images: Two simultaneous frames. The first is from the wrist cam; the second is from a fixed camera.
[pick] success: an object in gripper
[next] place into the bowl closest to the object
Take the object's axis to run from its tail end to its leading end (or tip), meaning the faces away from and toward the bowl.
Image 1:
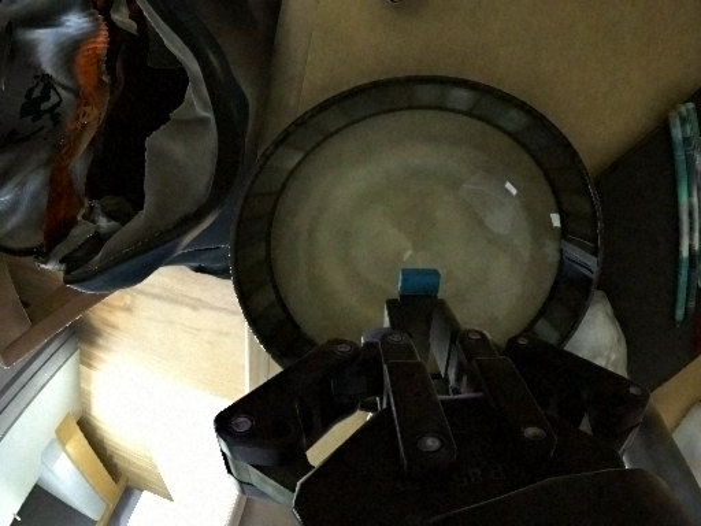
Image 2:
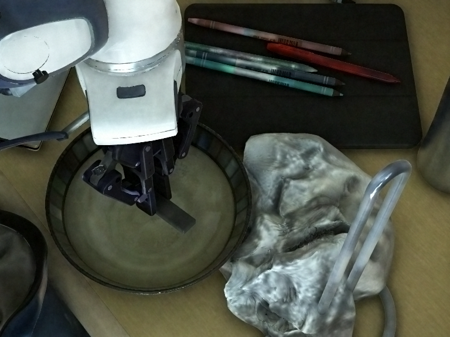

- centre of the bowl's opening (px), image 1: (423, 290)
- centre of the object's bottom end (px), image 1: (412, 332)
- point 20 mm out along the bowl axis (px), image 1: (426, 313)
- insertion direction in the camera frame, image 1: [0.10, -0.46, 0.88]
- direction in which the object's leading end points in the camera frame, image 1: [0.03, -0.38, 0.93]
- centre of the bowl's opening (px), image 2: (149, 197)
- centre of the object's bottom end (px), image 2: (162, 208)
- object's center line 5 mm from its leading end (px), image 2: (161, 205)
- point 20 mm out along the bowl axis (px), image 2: (148, 187)
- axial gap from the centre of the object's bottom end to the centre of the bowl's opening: 8.3 mm
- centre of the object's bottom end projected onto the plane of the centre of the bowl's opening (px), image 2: (162, 212)
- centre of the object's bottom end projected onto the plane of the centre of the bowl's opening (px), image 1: (411, 323)
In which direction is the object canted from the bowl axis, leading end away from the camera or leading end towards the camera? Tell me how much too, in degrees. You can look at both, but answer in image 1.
4 degrees away
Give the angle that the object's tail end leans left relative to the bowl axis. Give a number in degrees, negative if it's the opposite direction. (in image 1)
-5
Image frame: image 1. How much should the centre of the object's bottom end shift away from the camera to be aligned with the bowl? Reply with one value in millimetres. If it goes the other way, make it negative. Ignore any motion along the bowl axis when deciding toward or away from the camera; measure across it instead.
-19.4
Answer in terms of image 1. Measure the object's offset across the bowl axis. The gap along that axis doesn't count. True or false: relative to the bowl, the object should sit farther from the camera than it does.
False
